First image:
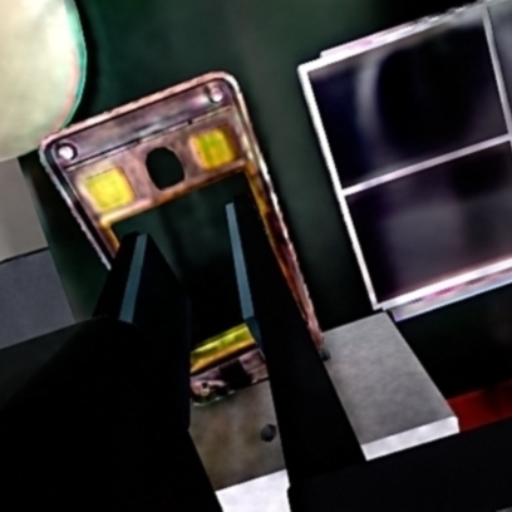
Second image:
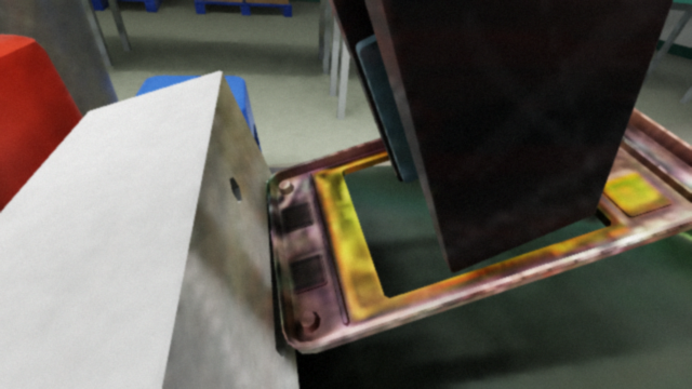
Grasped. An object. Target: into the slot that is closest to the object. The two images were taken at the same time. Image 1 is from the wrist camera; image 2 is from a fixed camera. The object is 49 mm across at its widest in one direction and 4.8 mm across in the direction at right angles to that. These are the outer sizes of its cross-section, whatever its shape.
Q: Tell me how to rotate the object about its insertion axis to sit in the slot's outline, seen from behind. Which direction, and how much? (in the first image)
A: Clockwise, 8.4 degrees
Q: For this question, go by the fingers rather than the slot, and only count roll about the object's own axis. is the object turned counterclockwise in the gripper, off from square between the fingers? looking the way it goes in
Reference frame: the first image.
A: yes
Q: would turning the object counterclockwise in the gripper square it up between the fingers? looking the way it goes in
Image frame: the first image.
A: no
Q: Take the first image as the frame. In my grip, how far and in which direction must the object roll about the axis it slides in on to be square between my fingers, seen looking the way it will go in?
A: 8.6° clockwise
